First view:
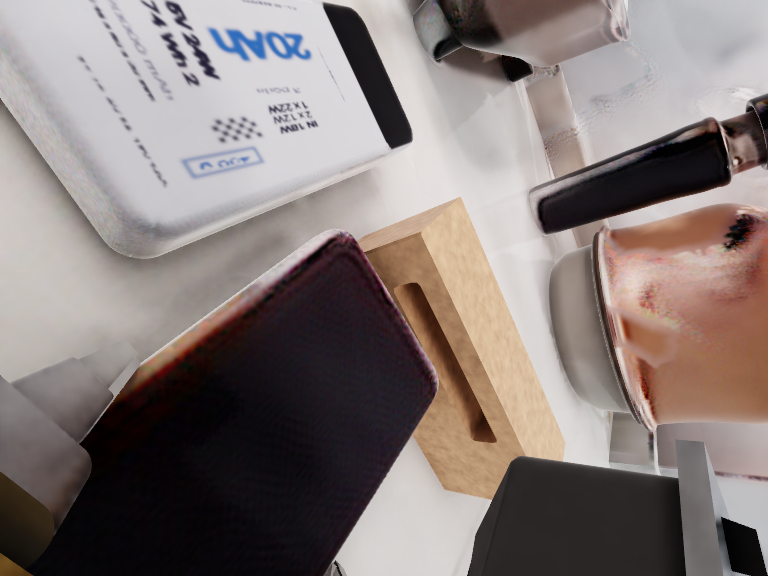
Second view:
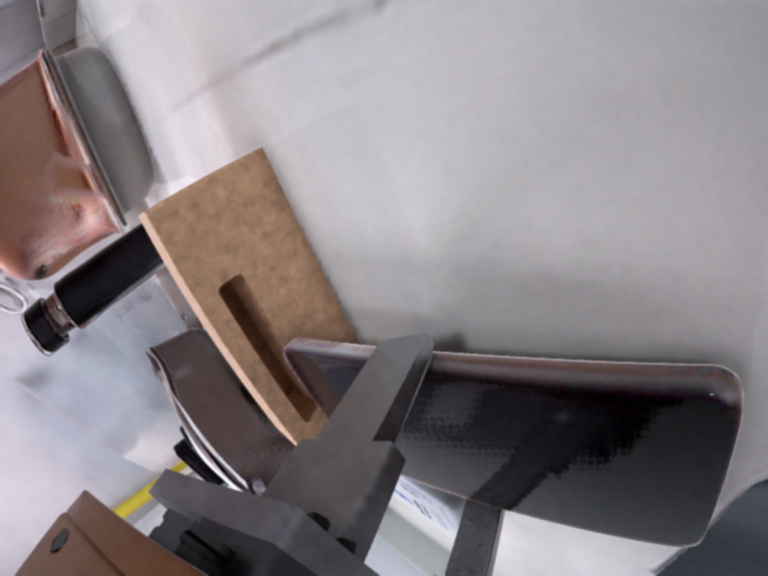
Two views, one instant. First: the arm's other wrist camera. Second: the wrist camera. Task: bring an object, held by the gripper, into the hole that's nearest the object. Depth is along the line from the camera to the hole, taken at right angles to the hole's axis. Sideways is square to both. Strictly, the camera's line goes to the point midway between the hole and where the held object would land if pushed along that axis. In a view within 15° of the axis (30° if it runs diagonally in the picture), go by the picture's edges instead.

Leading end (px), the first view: (392, 308)
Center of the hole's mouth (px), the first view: (447, 369)
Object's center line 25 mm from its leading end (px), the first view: (351, 354)
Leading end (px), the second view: (324, 403)
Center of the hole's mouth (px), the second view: (275, 355)
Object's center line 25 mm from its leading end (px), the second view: (358, 413)
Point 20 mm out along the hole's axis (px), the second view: (294, 368)
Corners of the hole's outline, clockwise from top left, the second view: (216, 288), (241, 271), (325, 408), (306, 424)
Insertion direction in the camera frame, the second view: [-0.62, -0.12, 0.77]
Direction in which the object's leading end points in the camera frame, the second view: [-0.69, 0.04, 0.72]
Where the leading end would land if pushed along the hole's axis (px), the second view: (319, 399)
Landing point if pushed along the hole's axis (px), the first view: (398, 301)

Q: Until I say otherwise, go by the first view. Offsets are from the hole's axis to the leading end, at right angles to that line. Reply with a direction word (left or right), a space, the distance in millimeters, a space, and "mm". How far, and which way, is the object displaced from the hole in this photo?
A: left 31 mm

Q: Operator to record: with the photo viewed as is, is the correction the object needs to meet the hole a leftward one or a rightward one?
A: Rightward

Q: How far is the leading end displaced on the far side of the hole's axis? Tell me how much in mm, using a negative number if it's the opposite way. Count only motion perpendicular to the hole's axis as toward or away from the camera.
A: -15

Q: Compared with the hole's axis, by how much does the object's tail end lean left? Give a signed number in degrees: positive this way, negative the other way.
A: 1

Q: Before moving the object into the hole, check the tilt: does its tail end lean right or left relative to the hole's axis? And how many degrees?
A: 1° left

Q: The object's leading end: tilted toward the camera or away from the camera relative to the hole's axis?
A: Toward

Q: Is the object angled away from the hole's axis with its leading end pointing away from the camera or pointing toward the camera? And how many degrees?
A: 10° toward
